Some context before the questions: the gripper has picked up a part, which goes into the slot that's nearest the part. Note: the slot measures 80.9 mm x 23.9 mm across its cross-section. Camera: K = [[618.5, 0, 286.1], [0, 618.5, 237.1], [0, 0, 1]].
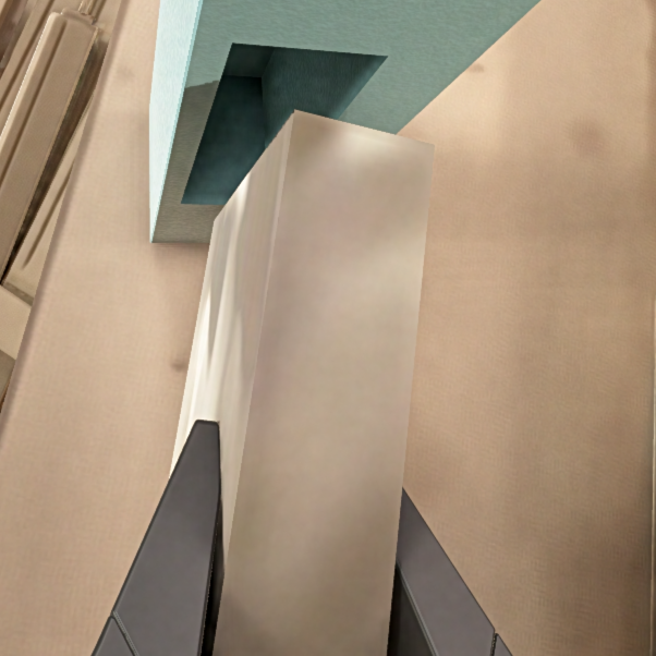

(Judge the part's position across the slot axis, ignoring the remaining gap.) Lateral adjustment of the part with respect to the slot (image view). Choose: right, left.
Left
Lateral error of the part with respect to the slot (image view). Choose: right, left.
Right
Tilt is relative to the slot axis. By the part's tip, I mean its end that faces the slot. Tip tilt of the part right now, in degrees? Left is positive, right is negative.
-11°
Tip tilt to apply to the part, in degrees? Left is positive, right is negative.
+11°
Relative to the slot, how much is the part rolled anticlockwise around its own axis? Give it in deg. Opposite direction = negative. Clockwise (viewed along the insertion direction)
-1
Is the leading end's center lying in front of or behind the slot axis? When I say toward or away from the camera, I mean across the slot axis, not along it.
behind
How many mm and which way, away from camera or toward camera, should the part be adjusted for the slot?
5.5 mm toward the camera.
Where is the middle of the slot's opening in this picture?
(256, 150)
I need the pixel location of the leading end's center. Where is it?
(294, 192)
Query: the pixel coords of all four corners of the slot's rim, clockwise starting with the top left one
(232, 42), (388, 56), (268, 205), (180, 204)
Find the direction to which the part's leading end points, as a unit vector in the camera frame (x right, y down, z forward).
[0.14, -0.96, 0.22]
